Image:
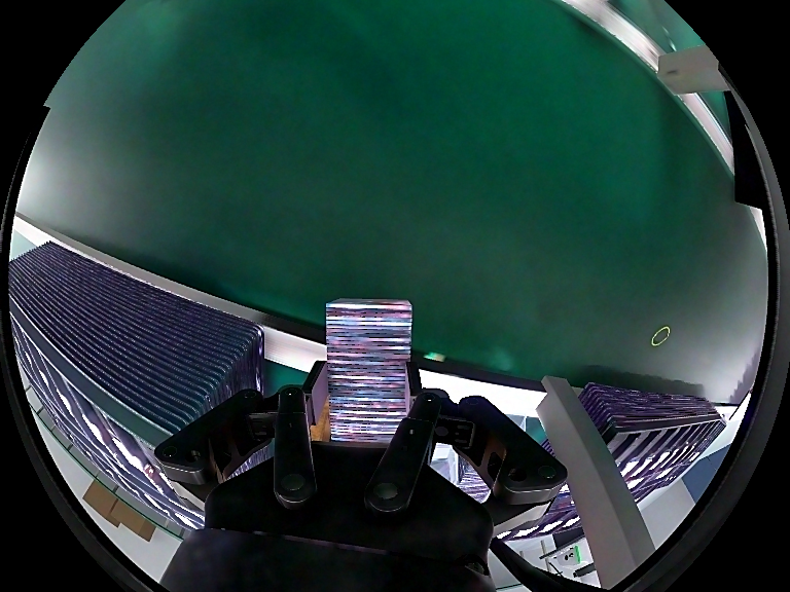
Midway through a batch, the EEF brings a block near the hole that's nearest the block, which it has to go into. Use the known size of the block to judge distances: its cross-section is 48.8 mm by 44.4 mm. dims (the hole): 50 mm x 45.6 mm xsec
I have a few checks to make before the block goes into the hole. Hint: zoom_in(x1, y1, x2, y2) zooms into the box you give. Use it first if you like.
zoom_in(260, 290, 490, 520)
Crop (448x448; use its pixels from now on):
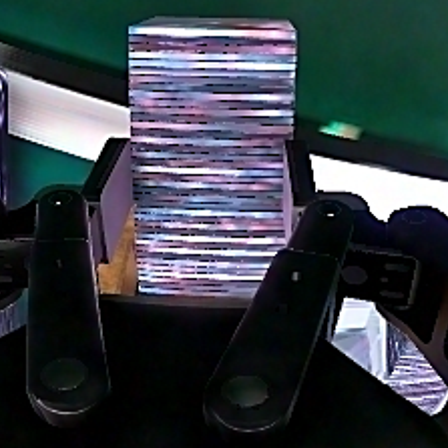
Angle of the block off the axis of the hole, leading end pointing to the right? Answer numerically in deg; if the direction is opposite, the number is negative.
-2.4
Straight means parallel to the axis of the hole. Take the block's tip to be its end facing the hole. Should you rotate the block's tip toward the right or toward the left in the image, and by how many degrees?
Toward the right, 2.4°
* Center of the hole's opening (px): (187, 291)
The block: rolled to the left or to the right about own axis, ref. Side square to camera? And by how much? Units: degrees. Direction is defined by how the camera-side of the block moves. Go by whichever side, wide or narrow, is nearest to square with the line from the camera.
3.9° left
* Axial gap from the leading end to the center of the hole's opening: 12.2 mm
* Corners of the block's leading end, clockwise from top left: (159, 233), (280, 237), (286, 297), (138, 291)
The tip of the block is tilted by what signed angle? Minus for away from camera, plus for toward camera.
+20.8°
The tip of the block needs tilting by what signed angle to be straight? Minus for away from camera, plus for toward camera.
-20.8°
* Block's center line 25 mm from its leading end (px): (215, 203)
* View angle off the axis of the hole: 36.0°
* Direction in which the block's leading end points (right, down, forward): [-0.02, 1.00, 0.06]
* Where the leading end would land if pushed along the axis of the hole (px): (217, 283)
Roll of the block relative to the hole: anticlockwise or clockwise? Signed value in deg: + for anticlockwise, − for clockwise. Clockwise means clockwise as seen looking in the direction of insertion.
0.7
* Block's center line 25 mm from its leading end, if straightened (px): (214, 218)
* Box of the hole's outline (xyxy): [110, 242, 255, 344]
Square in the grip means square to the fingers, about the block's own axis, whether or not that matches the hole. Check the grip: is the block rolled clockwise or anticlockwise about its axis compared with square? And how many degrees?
0.4° clockwise
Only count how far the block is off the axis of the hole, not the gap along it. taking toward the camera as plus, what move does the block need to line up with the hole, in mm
+3.1 mm
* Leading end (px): (216, 263)
